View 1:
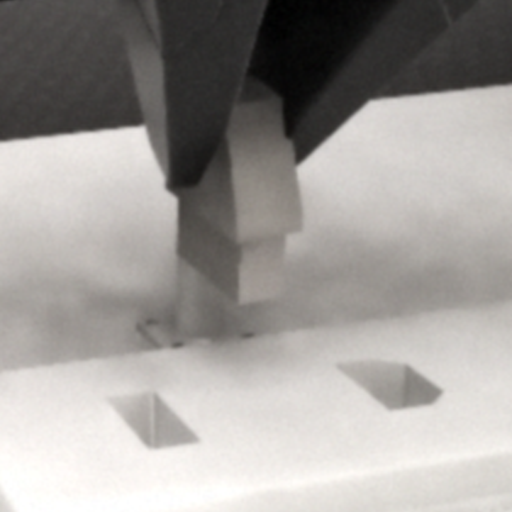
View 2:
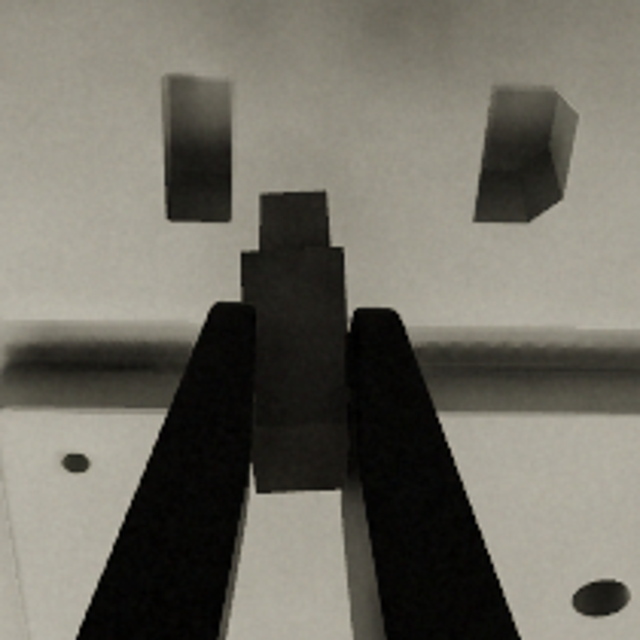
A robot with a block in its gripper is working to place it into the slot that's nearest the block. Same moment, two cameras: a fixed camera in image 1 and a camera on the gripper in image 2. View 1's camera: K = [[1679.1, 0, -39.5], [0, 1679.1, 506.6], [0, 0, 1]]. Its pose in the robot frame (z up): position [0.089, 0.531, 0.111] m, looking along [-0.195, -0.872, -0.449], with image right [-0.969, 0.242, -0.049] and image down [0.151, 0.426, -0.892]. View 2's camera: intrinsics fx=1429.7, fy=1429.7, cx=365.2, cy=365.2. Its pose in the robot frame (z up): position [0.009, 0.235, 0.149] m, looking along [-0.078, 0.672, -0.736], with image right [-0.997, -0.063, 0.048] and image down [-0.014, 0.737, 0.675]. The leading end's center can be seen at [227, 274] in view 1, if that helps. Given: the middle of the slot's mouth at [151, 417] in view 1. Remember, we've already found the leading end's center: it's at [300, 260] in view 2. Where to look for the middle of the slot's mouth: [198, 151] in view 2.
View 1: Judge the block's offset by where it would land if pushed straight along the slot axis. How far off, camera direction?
4.3 mm too far from the camera.
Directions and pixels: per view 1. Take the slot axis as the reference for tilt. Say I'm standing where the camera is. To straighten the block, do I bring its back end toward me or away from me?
Away
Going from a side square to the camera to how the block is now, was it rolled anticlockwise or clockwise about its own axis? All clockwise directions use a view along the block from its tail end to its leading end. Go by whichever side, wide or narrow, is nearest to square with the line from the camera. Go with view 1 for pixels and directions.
anticlockwise
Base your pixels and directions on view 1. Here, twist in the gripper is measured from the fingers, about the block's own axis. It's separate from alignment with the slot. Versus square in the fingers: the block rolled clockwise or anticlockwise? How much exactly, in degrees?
7 degrees anticlockwise
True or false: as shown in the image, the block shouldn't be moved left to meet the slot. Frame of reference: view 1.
False
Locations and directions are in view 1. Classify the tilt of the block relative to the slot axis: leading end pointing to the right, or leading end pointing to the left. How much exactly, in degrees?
2 degrees left
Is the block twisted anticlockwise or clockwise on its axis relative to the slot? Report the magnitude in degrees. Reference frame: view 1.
6 degrees anticlockwise
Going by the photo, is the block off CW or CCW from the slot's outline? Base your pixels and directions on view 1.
It's off 6° CCW.
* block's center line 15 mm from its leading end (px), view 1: [233, 170]
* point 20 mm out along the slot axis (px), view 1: [151, 282]
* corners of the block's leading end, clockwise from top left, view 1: [175, 253], [217, 245], [281, 296], [238, 305]
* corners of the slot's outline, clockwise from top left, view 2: [161, 74], [232, 76], [232, 223], [166, 221]
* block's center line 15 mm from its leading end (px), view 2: [300, 370]
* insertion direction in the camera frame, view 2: [-0.05, -0.68, 0.74]
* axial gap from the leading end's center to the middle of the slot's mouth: 19.6 mm
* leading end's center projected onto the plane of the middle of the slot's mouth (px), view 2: [297, 151]
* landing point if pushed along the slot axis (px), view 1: [224, 405]
